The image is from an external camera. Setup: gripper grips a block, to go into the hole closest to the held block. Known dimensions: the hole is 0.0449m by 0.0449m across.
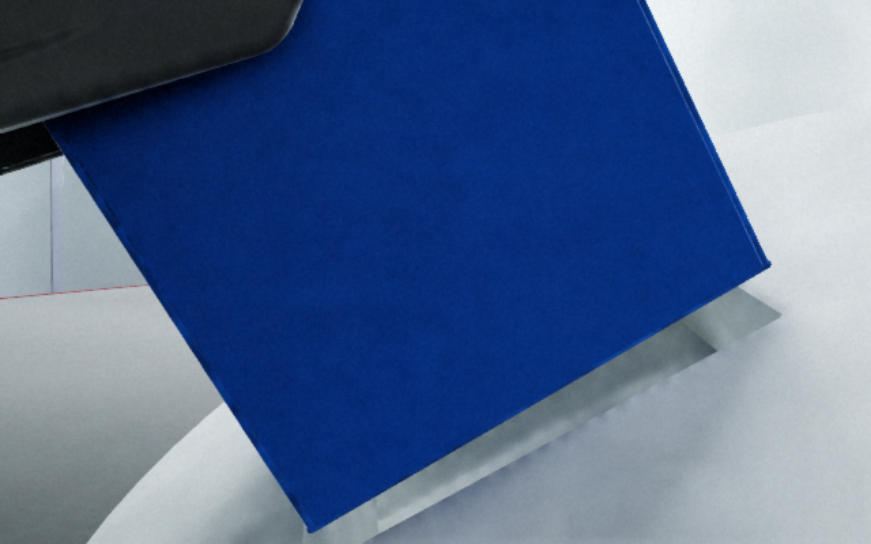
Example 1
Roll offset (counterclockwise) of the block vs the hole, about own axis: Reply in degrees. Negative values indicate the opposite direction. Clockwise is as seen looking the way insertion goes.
+4
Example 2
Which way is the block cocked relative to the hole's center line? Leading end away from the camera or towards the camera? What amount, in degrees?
1° towards
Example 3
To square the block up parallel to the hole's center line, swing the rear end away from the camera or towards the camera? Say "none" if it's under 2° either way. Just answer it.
none
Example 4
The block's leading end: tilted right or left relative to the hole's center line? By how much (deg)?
0°
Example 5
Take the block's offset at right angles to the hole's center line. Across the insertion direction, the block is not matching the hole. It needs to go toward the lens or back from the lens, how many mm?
Toward the lens, 0.9 mm.
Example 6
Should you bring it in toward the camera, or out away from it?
In toward the camera
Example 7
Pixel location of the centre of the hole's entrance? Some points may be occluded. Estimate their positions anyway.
(498, 359)
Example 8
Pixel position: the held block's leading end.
(491, 333)
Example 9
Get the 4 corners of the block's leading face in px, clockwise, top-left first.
(304, 377), (607, 203), (775, 266), (309, 537)
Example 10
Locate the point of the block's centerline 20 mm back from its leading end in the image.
(397, 166)
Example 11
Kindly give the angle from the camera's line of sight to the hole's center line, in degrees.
70
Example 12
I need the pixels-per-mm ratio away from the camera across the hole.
3.4
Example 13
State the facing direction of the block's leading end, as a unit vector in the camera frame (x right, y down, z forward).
[0.48, 0.85, 0.23]
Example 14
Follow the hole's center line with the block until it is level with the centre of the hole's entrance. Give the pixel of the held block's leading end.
(502, 353)
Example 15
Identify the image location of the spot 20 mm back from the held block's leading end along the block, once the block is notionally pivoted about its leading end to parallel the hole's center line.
(398, 166)
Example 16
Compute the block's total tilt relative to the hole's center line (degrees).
1
